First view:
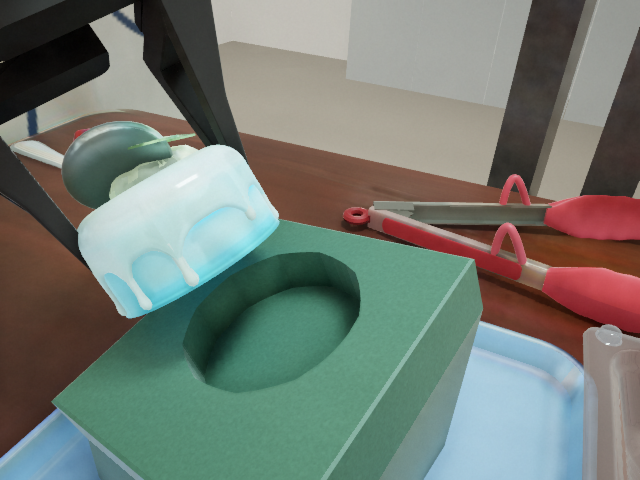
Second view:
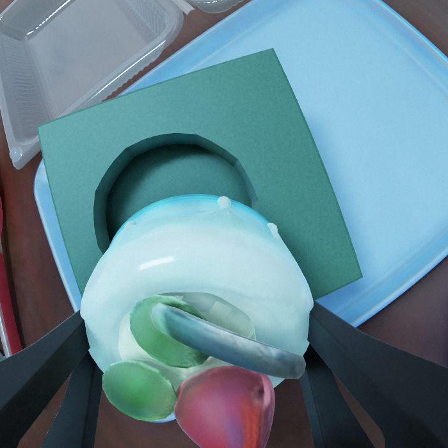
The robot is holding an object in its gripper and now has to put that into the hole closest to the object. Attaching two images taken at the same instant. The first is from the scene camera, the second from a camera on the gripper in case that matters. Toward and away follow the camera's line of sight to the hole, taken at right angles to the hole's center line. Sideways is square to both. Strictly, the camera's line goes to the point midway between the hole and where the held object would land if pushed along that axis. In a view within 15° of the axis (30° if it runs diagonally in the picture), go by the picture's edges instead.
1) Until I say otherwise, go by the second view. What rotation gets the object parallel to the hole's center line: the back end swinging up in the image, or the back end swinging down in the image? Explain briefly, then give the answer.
Leading end at (197, 281)
50 mm back along its center line: (197, 390)
If it were straight, that would be at (193, 319)
The difference has a component of 77.9 px down in the image
At about 3.92 px/mm, that's 77.9 / 3.92 = 19.9 mm
Its back end leans asin(19.9 / 50) = 23° that way, so its leading end points up in the image
=> Up
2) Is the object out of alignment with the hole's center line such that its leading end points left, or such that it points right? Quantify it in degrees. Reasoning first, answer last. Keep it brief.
Leading end at (197, 281)
50 mm back along its center line: (197, 390)
If it were straight, that would be at (193, 319)
The difference has a component of 3.3 px right
At about 4.54 px/mm, that's 3.3 / 4.54 = 0.7 mm
Its back end leans asin(0.7 / 50) = 1° that way, so its leading end points left
=> 1° left
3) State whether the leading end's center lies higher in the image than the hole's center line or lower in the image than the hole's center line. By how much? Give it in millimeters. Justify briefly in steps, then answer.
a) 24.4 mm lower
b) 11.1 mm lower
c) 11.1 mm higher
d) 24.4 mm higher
Leading end at (197, 281), hole at (174, 214)
Gap along the axis ≈ 17.2 mm
Pushed straight in, it lands at (197, 274)
Its miss has a component of 59.5 px down in the image
Scale that way ≈ 2.44 px/mm
Offset = 59.5 / 2.44 = 24.4 mm
=> a
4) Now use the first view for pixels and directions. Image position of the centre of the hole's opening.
(270, 312)
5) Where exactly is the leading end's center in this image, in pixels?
(204, 266)
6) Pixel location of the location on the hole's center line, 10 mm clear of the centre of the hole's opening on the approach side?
(260, 293)
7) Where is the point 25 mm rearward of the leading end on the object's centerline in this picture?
(167, 209)
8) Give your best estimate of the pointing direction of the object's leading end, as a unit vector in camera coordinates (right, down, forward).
[0.49, 0.84, 0.22]
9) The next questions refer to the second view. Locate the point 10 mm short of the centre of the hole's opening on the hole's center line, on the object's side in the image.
(172, 214)
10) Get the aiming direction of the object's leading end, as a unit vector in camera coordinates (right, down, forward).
[0.00, -0.17, 0.99]
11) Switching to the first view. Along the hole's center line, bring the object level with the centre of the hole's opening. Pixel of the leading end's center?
(222, 298)
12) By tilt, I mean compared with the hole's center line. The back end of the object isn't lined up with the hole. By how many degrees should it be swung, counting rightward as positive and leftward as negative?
+4°
